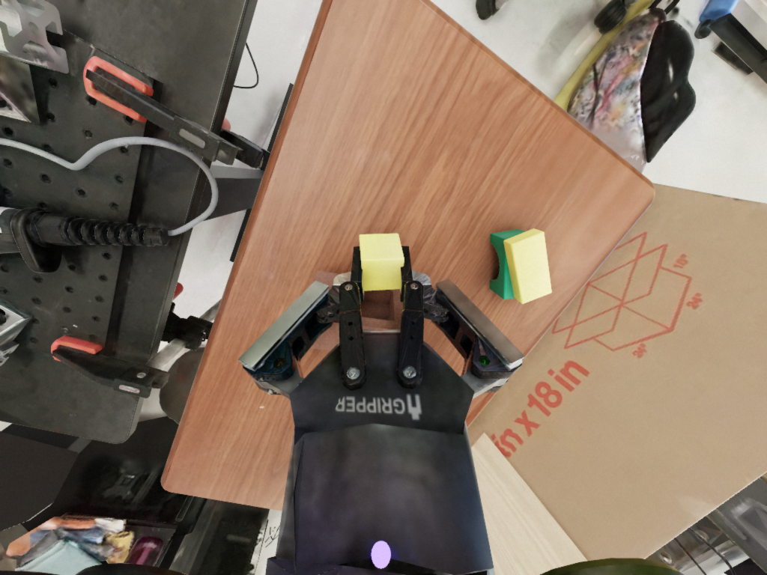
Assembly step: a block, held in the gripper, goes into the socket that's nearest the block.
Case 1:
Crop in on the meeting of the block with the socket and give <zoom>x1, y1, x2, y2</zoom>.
<zoom>330, 230, 470, 370</zoom>
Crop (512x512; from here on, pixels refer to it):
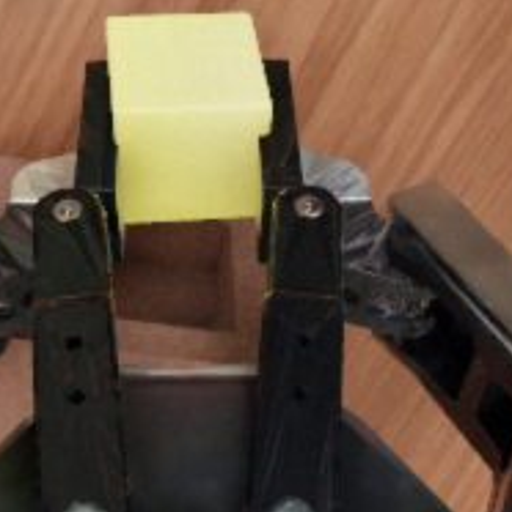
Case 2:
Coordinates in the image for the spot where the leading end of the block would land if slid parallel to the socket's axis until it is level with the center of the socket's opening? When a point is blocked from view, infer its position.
(163, 243)
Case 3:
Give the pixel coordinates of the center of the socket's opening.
(163, 266)
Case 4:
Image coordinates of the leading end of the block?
(185, 170)
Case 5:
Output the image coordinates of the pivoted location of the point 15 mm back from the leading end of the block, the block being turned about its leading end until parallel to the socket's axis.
(201, 115)
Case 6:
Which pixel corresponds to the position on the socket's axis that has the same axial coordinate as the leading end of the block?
(185, 194)
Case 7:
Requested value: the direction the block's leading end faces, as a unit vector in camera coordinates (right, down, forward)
[-0.03, 0.69, 0.72]
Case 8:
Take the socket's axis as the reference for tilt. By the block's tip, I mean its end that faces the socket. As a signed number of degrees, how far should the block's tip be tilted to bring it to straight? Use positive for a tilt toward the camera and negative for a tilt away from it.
+4.0°
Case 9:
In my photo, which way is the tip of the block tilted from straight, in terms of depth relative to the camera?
Away from the camera
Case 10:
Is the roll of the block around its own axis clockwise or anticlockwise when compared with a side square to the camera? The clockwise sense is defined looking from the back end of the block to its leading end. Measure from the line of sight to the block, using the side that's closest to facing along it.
Anticlockwise
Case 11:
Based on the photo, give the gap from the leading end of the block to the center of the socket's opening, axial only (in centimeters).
2.24 cm
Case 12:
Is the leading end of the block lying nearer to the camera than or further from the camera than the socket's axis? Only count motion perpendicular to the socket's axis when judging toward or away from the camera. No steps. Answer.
Further
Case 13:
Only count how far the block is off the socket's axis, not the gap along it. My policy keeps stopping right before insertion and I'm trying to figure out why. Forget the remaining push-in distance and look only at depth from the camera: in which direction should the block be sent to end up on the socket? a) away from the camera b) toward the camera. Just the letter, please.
b
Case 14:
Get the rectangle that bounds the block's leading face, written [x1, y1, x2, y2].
[112, 121, 263, 226]
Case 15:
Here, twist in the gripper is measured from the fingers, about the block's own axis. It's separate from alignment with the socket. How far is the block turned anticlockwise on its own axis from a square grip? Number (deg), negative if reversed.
+5.1
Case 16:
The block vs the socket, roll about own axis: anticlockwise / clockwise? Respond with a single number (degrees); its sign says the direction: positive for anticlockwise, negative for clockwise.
+4.7
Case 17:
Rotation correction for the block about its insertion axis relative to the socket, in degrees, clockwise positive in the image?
+4.7
